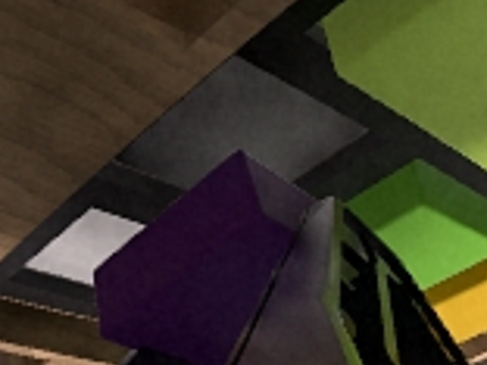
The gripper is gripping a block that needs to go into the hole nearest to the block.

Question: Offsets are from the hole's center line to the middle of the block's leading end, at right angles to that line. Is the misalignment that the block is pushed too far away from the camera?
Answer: Yes

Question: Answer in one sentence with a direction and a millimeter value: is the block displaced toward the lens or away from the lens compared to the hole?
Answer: It is displaced 3.9 mm away from the lens.

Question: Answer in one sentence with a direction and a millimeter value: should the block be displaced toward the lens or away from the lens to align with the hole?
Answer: It should be displaced 3.9 mm toward the lens.

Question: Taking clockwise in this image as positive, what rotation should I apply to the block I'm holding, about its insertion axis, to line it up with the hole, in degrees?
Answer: -7°

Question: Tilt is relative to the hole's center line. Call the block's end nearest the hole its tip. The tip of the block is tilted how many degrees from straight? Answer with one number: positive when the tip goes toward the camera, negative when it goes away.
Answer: -10°

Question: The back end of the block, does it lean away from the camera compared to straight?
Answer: No

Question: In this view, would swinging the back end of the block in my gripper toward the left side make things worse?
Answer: No

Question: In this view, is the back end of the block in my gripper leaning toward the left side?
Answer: No

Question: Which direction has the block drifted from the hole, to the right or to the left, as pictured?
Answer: It has drifted to the left.

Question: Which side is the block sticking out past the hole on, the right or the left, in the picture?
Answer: left

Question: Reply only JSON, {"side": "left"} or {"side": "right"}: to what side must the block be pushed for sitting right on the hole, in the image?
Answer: {"side": "right"}
